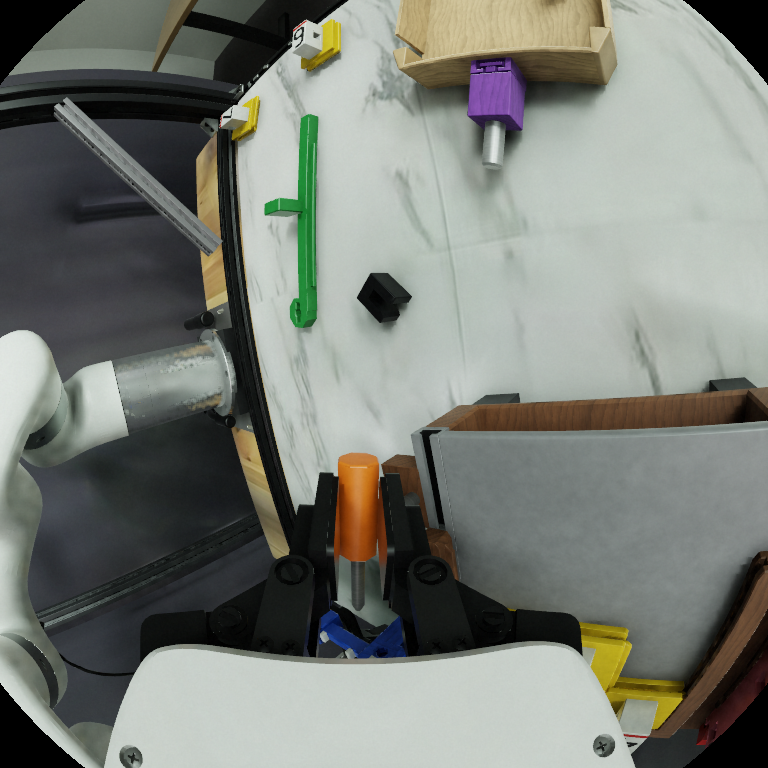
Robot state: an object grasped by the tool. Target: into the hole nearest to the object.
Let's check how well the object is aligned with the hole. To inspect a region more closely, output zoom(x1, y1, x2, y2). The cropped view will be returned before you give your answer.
zoom(320, 540, 450, 670)
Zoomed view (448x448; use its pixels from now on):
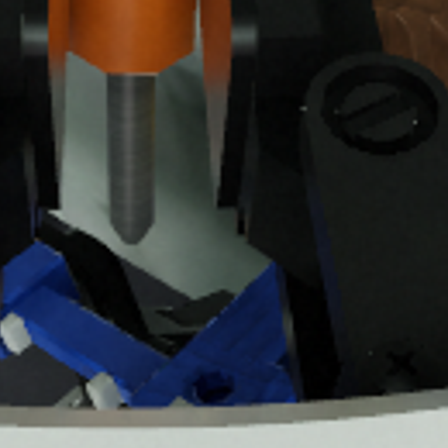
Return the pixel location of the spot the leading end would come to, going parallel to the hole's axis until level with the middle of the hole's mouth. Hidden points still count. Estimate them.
[193, 393]
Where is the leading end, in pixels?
[131, 238]
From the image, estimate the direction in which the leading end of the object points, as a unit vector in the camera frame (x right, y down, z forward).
[-0.03, 0.99, 0.13]
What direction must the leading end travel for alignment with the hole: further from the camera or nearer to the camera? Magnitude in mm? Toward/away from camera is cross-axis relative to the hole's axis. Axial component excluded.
further, 0.9 mm
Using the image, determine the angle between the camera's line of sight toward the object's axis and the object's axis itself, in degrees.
44 degrees
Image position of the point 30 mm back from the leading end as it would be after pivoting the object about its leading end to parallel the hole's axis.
[73, 78]
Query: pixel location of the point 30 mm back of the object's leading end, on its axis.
[130, 75]
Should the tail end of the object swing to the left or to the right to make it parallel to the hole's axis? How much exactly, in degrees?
left, 13 degrees
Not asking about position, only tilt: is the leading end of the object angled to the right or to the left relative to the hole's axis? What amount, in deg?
left, 13 degrees
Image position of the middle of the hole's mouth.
[211, 383]
